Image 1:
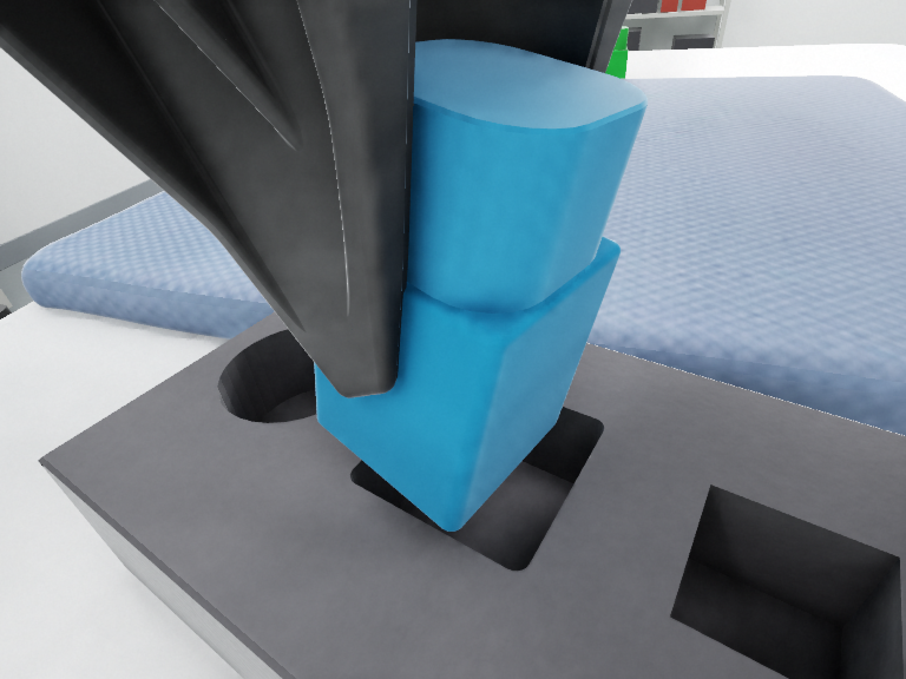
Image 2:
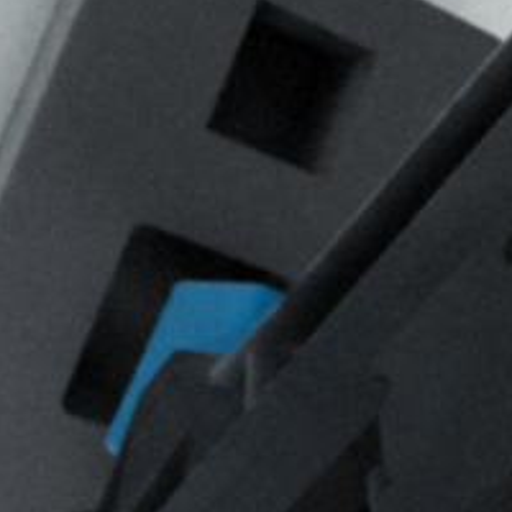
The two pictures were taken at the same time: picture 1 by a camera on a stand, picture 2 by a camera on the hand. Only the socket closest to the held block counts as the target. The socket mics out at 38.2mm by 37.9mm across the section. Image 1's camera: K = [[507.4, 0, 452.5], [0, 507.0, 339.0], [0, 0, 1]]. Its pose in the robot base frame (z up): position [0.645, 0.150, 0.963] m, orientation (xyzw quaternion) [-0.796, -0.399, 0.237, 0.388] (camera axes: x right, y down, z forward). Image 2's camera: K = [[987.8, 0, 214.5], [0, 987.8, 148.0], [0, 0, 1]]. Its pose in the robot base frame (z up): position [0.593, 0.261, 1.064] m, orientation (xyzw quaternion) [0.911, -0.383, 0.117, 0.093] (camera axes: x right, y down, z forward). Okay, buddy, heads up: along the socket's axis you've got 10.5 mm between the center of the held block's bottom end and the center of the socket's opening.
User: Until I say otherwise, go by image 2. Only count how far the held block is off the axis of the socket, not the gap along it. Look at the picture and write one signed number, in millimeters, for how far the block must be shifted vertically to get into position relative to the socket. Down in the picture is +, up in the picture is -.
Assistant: -6.6 mm
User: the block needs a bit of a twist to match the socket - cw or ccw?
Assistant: ccw
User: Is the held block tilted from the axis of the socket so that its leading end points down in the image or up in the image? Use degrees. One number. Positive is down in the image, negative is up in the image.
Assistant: 12
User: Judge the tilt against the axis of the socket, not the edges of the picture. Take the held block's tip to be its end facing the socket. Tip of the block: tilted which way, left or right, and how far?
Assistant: 3° to the left
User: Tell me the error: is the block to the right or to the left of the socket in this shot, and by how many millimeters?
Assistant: To the right, 2.8 millimeters
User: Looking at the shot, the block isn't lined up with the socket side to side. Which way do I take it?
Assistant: Left
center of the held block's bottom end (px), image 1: (441, 418)
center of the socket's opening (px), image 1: (480, 449)
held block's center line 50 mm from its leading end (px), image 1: (487, 150)
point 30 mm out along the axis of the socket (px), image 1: (473, 324)
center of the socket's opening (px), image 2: (188, 347)
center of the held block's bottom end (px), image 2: (218, 397)
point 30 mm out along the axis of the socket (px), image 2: (236, 397)
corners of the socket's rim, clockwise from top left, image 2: (136, 219), (311, 287), (238, 468), (57, 410)
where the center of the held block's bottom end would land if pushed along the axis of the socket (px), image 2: (202, 379)
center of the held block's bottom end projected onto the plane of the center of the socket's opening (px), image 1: (445, 457)
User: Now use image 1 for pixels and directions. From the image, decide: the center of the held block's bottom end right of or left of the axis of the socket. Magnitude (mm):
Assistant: left, 7.0 mm
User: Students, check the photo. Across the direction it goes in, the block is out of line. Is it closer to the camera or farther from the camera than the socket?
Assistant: Closer
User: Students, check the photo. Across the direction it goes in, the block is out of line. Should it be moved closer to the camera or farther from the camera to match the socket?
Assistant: Farther
